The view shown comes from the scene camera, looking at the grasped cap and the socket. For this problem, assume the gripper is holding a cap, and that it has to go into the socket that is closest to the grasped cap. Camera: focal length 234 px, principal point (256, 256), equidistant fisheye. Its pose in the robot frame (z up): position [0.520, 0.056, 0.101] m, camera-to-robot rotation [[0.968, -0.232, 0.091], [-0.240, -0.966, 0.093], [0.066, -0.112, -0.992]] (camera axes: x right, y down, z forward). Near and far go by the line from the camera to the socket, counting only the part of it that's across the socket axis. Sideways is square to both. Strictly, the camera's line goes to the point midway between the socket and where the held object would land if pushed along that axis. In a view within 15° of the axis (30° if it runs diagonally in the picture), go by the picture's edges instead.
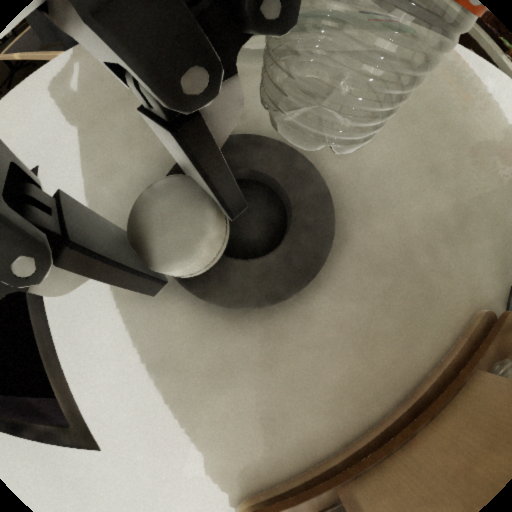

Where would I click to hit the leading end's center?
(186, 232)

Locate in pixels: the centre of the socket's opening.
(244, 211)

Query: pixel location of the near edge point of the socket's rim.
(263, 256)

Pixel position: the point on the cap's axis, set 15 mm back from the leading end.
(165, 218)

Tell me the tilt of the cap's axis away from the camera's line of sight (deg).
28°

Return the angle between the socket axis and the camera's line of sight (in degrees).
17°

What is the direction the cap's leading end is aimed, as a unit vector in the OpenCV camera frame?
[0.11, 0.17, 0.98]

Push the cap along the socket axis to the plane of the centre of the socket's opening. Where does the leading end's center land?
(189, 235)

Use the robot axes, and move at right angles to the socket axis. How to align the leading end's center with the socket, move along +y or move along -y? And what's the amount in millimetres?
+y, 4.0 mm

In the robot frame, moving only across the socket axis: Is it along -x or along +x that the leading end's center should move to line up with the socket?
+x

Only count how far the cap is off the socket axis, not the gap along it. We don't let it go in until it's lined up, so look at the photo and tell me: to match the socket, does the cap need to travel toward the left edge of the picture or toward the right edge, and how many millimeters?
Toward the right edge, 21.9 mm

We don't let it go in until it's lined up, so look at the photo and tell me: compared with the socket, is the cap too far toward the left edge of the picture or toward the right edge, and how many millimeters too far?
Toward the left edge, 21.9 mm

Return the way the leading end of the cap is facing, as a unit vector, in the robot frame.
[0.16, -0.10, -0.98]

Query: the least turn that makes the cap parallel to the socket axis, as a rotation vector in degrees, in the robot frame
[6, 9, 0]

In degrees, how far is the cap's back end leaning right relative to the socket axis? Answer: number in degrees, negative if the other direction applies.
-8

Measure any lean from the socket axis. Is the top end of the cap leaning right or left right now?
Left

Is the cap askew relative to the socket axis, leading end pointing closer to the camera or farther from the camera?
closer

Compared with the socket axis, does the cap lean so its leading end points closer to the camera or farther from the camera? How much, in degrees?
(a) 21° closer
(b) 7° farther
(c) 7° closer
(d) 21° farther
c

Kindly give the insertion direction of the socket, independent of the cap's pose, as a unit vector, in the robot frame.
[0.00, 0.00, -1.00]
